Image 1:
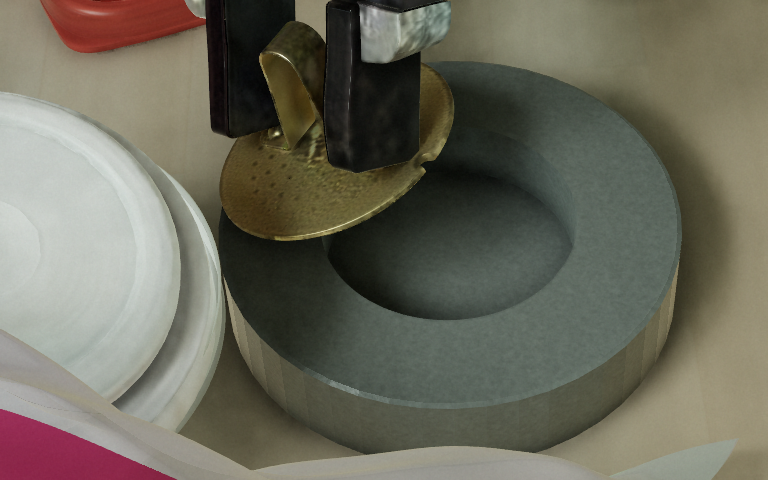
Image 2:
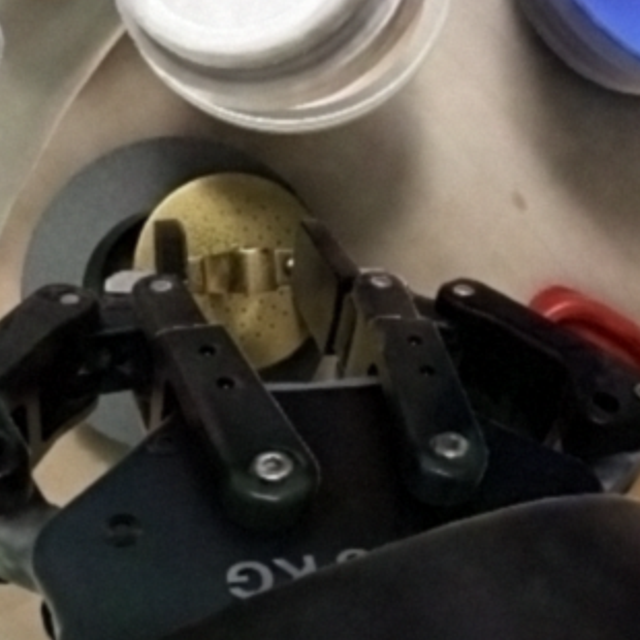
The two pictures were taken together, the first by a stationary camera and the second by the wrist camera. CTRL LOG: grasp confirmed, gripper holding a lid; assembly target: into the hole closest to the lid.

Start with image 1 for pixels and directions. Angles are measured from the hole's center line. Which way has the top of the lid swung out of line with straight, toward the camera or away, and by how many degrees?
Away from the camera, 7°
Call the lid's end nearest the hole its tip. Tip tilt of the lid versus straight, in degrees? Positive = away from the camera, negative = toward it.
-7°
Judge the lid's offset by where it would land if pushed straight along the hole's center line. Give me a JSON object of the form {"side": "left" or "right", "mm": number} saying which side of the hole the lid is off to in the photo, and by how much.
{"side": "left", "mm": 24.5}
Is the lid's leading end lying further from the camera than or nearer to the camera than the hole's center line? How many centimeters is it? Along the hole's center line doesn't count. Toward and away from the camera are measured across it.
0.90 cm further
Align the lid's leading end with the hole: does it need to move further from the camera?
no
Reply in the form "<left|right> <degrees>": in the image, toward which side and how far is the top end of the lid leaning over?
left 20
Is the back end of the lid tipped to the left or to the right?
left
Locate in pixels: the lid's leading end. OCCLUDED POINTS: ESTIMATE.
(337, 150)
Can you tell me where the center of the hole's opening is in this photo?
(448, 218)
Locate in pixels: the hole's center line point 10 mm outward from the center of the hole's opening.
(447, 189)
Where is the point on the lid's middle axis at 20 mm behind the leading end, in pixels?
(301, 86)
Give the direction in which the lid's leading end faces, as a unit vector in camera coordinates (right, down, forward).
[0.39, 0.67, 0.63]
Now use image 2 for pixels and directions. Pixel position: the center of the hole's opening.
(166, 299)
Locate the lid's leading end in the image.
(233, 273)
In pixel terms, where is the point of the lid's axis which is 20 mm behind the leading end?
(248, 266)
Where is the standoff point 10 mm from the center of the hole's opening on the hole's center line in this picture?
(158, 302)
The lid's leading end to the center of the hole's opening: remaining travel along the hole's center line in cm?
1.61 cm
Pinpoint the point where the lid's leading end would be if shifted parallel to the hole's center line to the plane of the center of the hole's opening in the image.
(241, 270)
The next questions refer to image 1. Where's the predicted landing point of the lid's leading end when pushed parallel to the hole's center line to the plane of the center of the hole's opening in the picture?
(342, 197)
